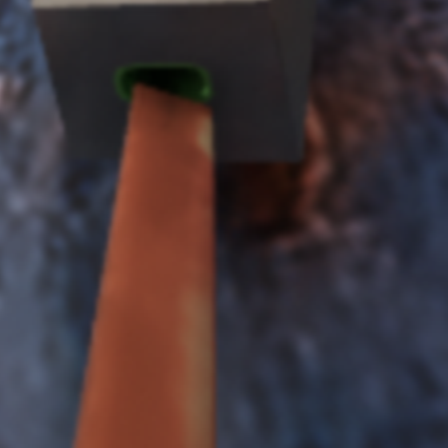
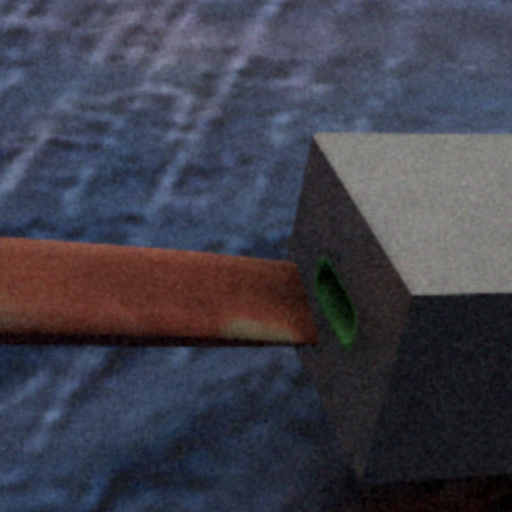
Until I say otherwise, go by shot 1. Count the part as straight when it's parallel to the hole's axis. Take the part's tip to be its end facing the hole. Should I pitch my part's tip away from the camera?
No.

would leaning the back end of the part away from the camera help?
yes

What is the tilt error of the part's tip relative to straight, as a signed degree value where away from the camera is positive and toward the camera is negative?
+15°

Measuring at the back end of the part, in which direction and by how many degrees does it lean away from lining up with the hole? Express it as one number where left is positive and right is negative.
-5°

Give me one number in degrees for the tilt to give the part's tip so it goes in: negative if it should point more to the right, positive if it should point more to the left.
-5°

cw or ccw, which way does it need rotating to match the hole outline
ccw

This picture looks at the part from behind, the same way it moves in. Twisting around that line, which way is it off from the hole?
Clockwise.

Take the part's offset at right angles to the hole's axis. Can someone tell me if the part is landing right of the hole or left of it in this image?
It's landing right of it.

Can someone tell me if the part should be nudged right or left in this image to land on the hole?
It should be nudged left.

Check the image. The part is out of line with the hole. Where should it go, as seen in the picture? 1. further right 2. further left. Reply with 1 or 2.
2

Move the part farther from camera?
Yes

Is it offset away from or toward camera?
Toward
